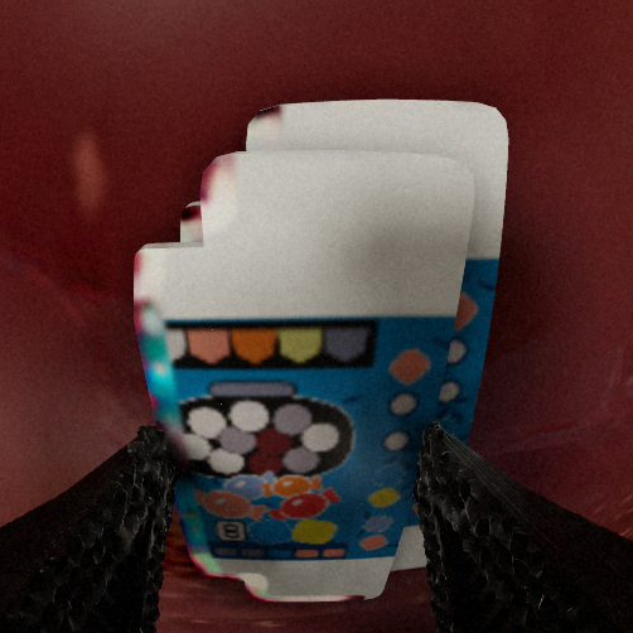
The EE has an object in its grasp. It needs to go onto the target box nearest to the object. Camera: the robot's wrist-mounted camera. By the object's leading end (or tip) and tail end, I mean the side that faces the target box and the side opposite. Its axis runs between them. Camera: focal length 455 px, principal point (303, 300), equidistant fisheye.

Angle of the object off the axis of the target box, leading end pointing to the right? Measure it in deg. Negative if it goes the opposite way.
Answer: 0

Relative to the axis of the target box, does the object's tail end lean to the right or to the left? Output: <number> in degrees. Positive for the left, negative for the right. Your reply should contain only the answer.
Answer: 0

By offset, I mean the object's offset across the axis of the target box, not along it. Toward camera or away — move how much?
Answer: 7 mm toward the camera.

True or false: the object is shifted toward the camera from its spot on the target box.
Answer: False

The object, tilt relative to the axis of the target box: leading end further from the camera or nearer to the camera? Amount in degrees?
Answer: 0°

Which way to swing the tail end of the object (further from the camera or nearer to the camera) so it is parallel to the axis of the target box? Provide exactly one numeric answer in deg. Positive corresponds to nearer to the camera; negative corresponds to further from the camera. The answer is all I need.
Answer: 0

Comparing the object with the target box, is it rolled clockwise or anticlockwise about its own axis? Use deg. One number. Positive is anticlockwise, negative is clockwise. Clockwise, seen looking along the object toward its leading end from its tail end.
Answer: -4

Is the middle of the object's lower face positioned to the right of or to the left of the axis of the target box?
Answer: left

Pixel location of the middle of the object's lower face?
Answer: (293, 460)

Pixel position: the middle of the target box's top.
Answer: (346, 431)

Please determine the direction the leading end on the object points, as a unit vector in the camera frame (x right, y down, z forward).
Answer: [-0.02, -0.44, 0.90]

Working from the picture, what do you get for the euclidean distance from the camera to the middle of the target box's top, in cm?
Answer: 10.3 cm

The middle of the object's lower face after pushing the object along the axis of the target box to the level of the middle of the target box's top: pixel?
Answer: (293, 457)

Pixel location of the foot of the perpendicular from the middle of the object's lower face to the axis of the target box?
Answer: (346, 434)
